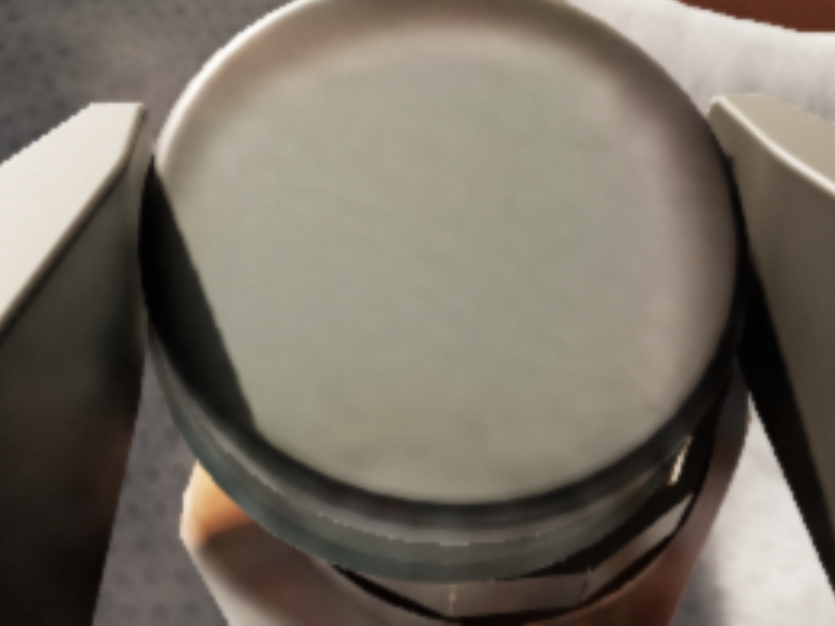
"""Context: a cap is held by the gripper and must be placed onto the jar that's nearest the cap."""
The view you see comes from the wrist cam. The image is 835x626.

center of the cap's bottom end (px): (430, 292)
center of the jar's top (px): (487, 336)
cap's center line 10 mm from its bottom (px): (443, 232)
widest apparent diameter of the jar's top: 483 px
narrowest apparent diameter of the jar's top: 448 px
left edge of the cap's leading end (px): (151, 255)
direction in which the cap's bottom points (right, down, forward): [-0.05, 0.57, 0.82]
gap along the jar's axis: 2.0 mm
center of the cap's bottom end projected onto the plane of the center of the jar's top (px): (430, 303)
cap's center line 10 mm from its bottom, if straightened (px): (433, 230)
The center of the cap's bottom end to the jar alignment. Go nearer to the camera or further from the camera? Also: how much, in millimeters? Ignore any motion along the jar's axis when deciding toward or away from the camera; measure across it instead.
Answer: nearer, 2.1 mm
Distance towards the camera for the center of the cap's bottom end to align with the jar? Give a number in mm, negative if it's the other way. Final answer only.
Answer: 2.1
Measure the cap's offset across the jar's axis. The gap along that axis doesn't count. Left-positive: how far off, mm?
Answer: 4.5 mm
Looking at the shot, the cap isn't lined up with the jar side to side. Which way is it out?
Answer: Left
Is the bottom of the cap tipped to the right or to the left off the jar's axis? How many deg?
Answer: left, 4°
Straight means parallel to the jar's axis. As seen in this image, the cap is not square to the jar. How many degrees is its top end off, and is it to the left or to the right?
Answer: 4 degrees, to the right
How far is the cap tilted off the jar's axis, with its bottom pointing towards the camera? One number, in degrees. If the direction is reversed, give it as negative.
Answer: 0
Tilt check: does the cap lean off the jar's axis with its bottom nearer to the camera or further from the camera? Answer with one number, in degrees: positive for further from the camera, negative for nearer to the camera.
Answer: 0
